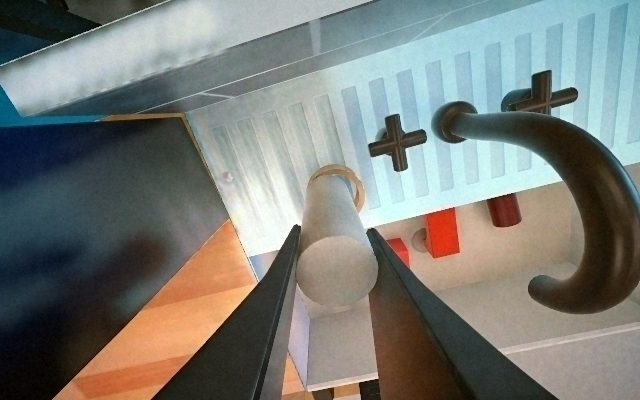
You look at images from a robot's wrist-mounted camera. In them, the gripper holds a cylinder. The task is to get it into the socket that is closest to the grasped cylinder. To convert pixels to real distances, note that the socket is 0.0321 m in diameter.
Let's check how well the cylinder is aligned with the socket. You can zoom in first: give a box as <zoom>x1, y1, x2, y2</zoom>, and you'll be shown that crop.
<zoom>250, 160, 420, 330</zoom>
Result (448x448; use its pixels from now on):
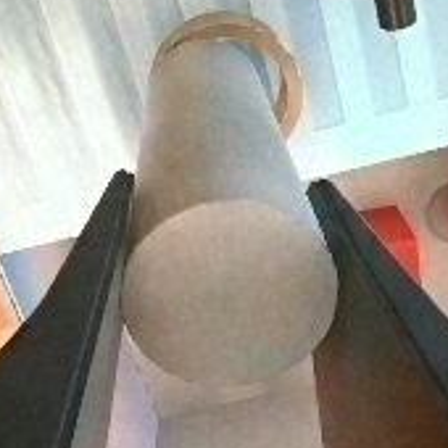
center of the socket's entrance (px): (225, 99)
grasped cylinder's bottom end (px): (203, 94)
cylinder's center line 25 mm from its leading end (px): (208, 129)
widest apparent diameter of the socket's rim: 126 px
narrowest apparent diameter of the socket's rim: 117 px
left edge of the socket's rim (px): (162, 107)
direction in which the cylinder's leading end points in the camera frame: [-0.01, -0.32, 0.95]
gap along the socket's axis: 0.3 mm
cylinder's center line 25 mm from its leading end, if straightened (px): (206, 130)
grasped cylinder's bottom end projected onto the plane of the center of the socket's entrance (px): (203, 93)
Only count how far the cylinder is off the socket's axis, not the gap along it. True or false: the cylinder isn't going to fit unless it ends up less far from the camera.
False
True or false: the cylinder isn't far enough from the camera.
True
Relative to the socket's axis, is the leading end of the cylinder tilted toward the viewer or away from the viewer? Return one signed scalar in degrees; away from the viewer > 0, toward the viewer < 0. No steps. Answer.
1
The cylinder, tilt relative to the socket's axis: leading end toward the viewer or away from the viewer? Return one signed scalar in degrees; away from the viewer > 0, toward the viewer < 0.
1
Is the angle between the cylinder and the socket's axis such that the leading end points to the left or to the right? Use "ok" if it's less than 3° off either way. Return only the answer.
ok
